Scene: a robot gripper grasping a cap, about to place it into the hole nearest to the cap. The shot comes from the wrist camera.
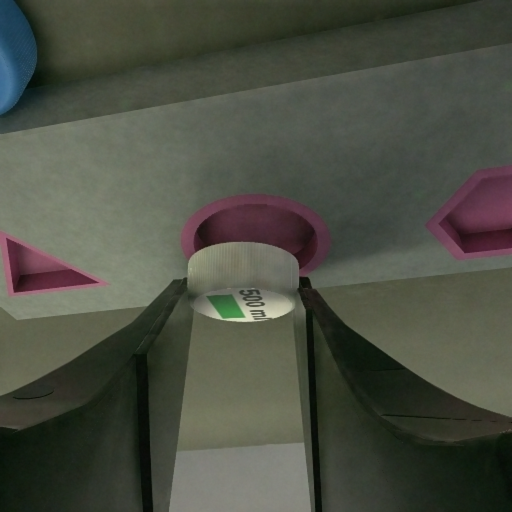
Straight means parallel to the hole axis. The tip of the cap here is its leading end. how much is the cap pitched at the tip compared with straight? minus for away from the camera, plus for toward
+11°
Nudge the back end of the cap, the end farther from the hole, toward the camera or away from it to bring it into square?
Toward the camera
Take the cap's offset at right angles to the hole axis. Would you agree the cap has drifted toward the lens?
No
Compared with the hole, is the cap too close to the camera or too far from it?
Too far
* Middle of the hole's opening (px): (255, 246)
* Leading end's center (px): (243, 267)
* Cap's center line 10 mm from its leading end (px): (243, 298)
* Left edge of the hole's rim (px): (193, 245)
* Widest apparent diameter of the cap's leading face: 110 px
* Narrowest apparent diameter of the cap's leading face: 46 px
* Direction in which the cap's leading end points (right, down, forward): [0.00, -0.90, 0.43]
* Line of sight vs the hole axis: 52°
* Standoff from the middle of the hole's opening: 6.1 mm
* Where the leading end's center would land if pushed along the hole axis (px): (244, 250)
